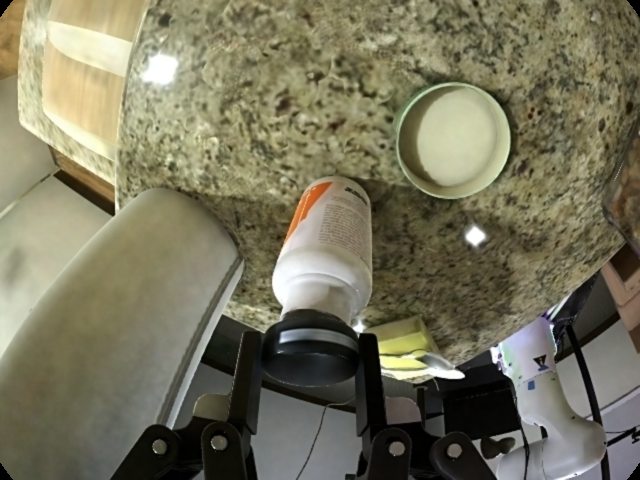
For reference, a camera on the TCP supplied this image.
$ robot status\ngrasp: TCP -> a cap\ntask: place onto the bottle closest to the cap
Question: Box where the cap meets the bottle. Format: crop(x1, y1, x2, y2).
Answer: crop(240, 270, 370, 400)
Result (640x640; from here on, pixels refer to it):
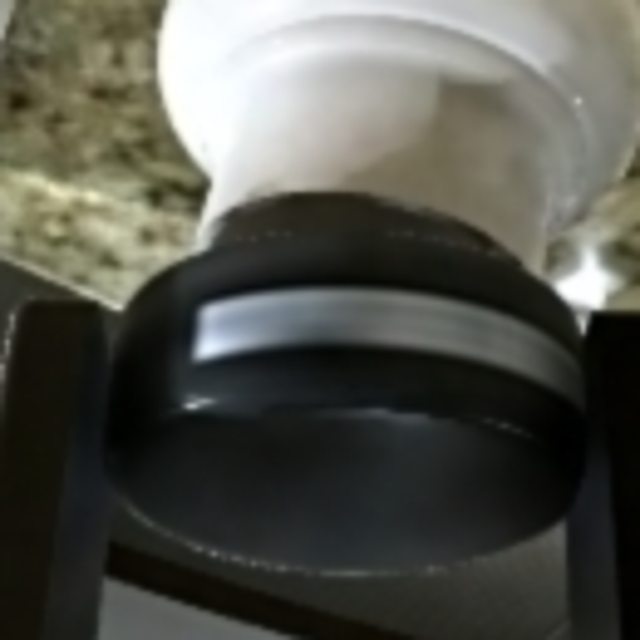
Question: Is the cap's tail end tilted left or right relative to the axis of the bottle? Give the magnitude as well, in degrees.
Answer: 8° right
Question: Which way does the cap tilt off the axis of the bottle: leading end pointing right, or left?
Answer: Left
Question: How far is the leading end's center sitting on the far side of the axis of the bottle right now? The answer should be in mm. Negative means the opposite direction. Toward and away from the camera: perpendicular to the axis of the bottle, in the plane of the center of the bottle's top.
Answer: 0
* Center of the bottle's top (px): [363, 295]
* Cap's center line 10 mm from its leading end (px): [348, 456]
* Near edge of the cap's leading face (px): [372, 226]
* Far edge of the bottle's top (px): [349, 374]
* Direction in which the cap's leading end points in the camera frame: [0.00, -0.64, 0.77]
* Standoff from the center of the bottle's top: 6 mm
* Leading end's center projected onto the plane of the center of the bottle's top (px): [361, 293]
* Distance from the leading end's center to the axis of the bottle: 0 mm
